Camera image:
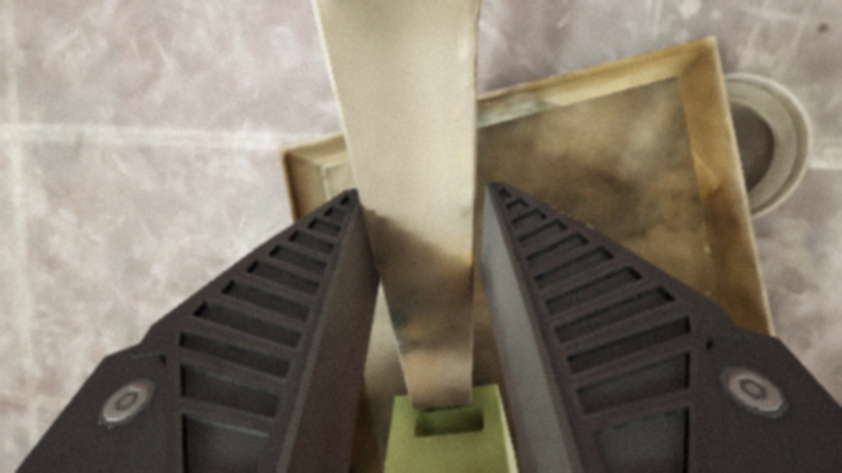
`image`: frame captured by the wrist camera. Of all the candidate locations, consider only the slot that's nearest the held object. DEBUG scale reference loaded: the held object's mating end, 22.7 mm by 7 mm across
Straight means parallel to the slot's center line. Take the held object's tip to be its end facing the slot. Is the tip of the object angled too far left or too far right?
Too far left
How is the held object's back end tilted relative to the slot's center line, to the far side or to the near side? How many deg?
Near side, 12 deg
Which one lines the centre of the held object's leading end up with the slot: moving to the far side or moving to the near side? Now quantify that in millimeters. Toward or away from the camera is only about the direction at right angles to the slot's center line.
Near side, 8.5 mm
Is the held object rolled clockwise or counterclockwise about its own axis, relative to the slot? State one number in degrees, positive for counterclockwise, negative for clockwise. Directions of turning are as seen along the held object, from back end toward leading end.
3
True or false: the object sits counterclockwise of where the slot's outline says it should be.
True.
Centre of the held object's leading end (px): (441, 399)
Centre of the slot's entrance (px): (448, 421)
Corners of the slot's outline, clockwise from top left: (416, 413), (481, 406), (484, 430), (414, 437)
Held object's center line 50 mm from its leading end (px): (432, 311)
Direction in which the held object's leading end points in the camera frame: [0.09, 0.79, 0.61]
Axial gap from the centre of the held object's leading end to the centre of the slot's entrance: 1.6 mm
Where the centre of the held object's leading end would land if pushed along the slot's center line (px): (442, 401)
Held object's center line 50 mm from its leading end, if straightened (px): (403, 295)
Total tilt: 14 deg
